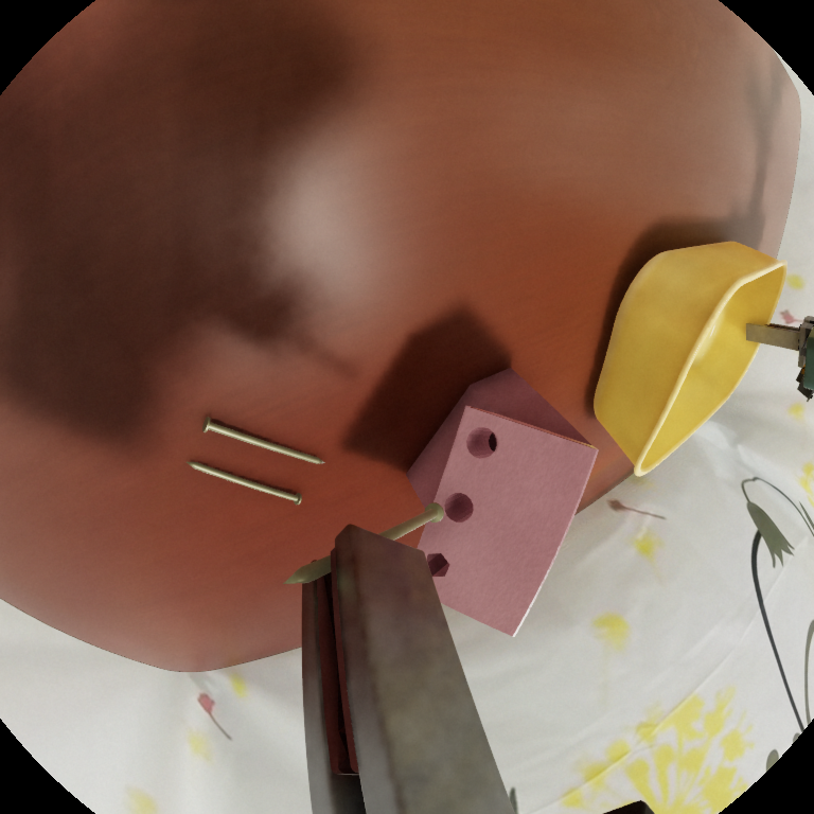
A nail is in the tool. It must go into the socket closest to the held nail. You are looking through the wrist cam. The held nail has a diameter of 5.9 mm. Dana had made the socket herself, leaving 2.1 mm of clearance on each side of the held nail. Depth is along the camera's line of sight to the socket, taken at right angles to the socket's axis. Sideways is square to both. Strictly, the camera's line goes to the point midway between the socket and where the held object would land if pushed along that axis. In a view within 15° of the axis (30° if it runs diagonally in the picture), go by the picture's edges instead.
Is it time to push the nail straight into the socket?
No. Shift the nail 2.2 mm down in the image and 2.0 mm toward the camera. Then push it straight in.
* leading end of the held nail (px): (434, 512)
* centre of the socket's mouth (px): (458, 507)
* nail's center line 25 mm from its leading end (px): (392, 533)
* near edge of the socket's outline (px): (471, 500)
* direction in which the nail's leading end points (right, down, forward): [0.46, 0.06, 0.88]
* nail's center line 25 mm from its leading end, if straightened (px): (393, 531)
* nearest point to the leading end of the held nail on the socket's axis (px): (443, 516)
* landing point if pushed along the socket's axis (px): (450, 504)
